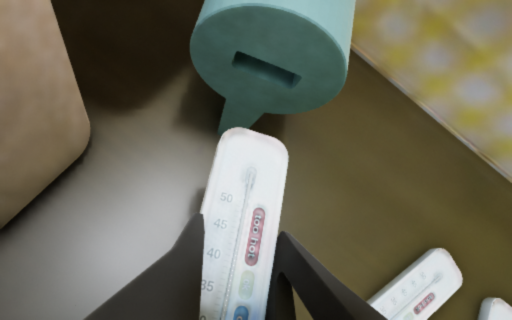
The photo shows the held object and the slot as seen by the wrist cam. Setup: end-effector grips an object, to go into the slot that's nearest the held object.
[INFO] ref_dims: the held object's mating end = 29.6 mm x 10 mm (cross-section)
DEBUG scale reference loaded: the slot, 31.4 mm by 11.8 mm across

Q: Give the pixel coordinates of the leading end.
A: (255, 136)
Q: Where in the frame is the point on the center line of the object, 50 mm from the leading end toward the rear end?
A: (231, 255)
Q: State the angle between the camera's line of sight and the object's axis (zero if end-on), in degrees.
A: 61 degrees
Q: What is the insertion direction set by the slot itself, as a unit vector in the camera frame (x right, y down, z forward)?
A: [0.20, -0.90, 0.39]
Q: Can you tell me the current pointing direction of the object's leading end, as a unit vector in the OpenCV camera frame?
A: [0.17, -0.89, 0.43]
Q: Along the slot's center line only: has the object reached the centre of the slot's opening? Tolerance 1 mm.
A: No
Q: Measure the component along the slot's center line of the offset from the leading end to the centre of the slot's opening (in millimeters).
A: 30.5 mm
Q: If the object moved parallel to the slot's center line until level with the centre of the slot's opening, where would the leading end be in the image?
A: (269, 79)
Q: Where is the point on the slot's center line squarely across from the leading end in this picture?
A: (251, 129)
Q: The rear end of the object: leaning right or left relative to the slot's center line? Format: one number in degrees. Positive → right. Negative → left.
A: 1
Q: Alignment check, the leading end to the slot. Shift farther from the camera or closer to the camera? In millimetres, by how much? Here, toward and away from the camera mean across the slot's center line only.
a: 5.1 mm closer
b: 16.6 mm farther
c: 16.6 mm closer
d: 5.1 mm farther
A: a
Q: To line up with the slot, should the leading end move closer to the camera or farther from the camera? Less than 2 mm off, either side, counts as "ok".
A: Closer
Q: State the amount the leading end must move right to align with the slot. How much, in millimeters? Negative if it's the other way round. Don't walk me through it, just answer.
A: -2.3
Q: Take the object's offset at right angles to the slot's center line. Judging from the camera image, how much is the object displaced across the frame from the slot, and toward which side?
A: 2.3 mm toward the right
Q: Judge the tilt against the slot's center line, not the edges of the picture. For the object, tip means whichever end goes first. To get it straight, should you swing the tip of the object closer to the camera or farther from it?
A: closer
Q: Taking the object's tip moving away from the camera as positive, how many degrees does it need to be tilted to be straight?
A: -2°
